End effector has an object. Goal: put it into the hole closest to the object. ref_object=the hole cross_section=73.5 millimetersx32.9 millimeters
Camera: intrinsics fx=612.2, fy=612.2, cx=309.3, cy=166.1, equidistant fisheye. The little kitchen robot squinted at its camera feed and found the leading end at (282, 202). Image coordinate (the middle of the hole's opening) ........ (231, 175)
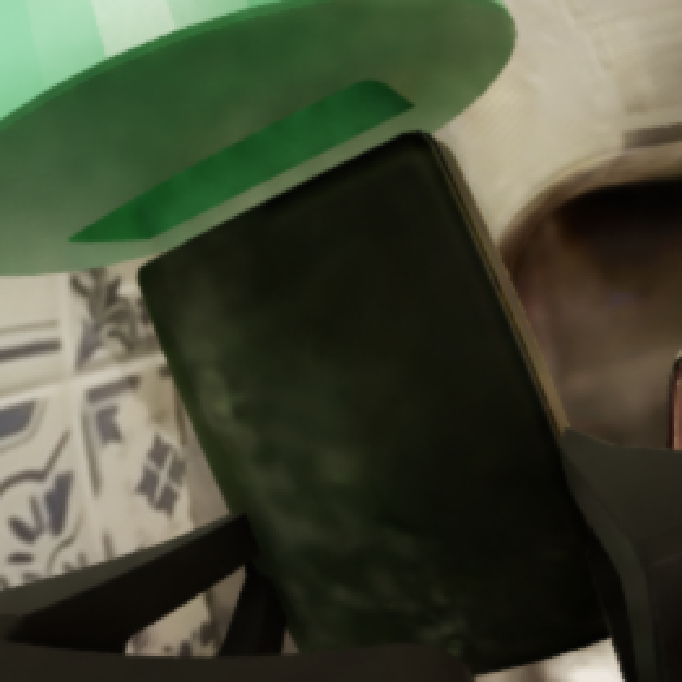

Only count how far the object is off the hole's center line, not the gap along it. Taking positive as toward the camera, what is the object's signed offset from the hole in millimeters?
-3.3 mm

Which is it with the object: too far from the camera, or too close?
Too far from the camera, 3.3 mm.

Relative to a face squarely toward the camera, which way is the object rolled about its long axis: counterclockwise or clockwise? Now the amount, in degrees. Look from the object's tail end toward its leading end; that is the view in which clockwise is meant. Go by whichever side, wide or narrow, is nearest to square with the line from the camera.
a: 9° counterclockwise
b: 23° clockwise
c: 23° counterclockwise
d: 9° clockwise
c

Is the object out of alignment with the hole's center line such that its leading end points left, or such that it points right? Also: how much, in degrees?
1° left
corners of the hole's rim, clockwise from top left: (52, 243), (369, 71), (416, 106), (147, 240)
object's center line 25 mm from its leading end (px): (329, 317)
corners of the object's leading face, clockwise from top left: (123, 266), (412, 118), (440, 137), (193, 259)
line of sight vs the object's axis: 79°
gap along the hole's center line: 8.2 mm
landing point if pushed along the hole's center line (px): (268, 166)
